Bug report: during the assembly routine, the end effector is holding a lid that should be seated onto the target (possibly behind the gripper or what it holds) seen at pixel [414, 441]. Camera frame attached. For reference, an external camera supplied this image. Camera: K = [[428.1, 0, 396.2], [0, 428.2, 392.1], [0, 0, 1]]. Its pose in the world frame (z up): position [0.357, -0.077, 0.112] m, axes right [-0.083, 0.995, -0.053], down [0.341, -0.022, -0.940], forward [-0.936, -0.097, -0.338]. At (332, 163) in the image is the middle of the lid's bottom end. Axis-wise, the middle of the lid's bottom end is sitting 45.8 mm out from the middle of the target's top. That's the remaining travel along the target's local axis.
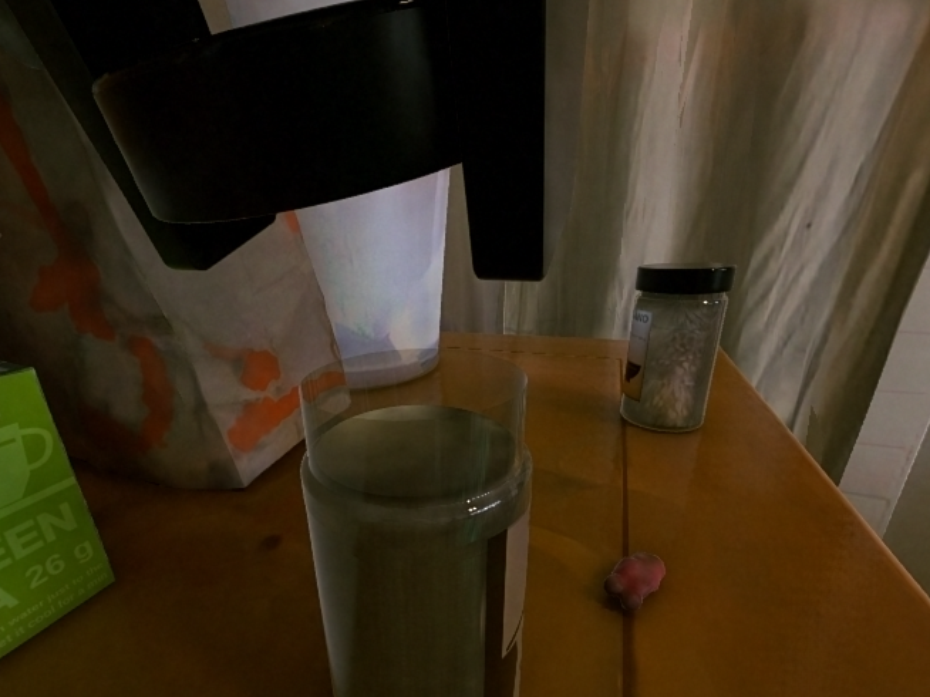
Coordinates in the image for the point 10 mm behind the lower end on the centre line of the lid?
(308, 67)

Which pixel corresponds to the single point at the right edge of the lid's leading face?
(507, 124)

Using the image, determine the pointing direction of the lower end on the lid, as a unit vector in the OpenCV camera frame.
[0.19, 0.78, 0.59]

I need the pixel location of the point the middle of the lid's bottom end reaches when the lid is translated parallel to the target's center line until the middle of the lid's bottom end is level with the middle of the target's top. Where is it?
(361, 475)

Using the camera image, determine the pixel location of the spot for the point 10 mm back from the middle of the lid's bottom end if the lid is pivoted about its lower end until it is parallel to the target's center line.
(324, 70)

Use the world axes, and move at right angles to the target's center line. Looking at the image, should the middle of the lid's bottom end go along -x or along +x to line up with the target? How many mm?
-x, 12.6 mm

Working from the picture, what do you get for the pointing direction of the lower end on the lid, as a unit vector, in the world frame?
[-0.30, 0.11, -0.95]

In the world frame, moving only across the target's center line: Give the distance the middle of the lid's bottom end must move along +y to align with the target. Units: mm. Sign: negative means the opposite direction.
+8.1

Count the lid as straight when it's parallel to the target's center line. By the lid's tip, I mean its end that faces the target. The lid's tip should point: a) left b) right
a

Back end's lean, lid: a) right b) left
b

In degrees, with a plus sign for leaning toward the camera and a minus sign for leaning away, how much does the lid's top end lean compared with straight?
+17°

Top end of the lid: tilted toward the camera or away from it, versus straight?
Toward

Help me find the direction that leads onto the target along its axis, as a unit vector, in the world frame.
[0.00, 0.00, -1.00]

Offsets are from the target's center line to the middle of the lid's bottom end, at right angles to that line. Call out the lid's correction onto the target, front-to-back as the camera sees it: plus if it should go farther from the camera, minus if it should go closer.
+11.5 mm

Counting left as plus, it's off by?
9.7 mm

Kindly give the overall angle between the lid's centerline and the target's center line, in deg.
19 degrees
